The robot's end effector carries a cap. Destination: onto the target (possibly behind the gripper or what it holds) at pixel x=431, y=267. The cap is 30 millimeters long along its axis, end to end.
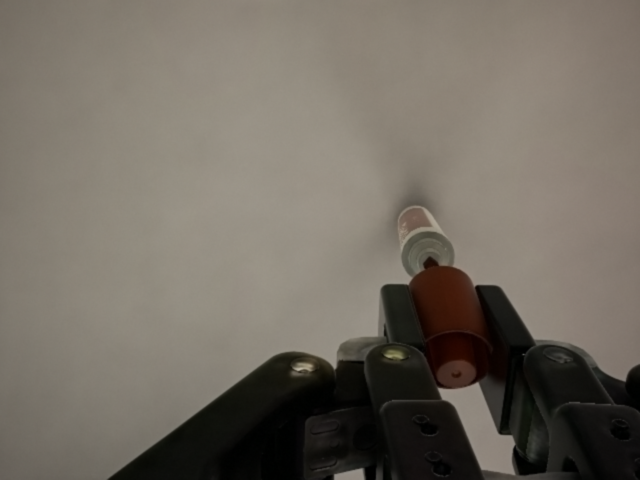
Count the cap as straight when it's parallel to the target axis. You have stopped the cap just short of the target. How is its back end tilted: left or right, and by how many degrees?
Right, 3°

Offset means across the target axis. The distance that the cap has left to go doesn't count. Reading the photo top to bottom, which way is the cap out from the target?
Toward the bottom

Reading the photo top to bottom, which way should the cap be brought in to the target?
Toward the top

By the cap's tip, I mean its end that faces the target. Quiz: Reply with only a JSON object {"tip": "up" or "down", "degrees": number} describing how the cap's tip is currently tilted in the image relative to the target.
{"tip": "up", "degrees": 25}
